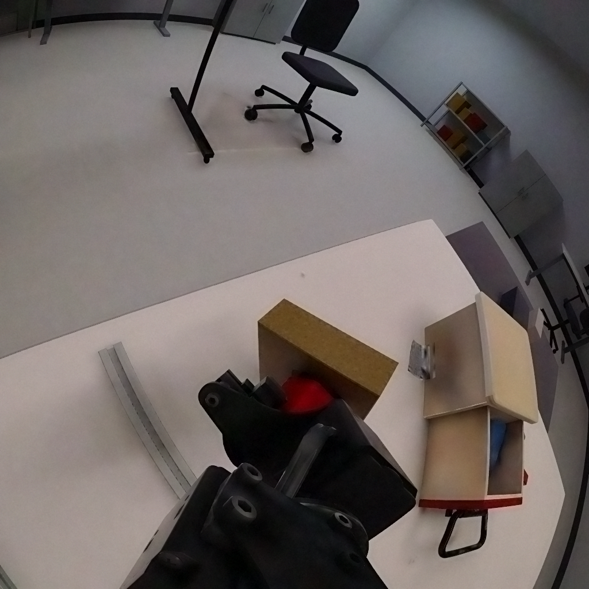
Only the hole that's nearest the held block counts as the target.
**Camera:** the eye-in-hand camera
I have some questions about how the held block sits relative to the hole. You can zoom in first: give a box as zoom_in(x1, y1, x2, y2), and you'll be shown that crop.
zoom_in(260, 340, 380, 460)
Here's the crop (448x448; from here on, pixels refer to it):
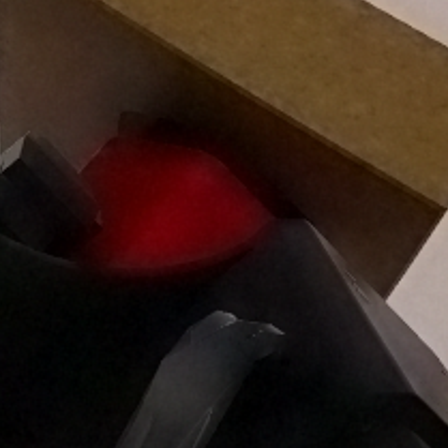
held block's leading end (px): [196, 219]
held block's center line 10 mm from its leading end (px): [164, 259]
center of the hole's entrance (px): [208, 203]
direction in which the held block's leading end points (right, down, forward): [0.56, -0.47, 0.68]
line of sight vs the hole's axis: 63°
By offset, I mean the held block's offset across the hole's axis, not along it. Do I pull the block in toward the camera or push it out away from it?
Push it out away from the camera, 3.1 mm.
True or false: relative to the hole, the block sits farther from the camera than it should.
False
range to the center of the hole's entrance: 19.8 cm
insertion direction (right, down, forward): [0.59, -0.52, 0.62]
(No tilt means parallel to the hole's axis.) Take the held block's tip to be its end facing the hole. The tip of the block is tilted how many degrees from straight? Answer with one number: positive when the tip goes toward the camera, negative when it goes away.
-5°
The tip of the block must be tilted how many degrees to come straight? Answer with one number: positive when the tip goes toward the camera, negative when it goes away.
+5°
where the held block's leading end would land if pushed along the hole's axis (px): [213, 196]
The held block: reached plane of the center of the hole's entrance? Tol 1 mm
no
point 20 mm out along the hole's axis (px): [143, 283]
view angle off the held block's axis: 59°
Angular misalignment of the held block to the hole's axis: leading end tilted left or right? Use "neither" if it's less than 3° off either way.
neither
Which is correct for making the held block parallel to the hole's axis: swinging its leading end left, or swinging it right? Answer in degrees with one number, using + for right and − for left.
1
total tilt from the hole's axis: 5°
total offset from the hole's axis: 3.1 mm
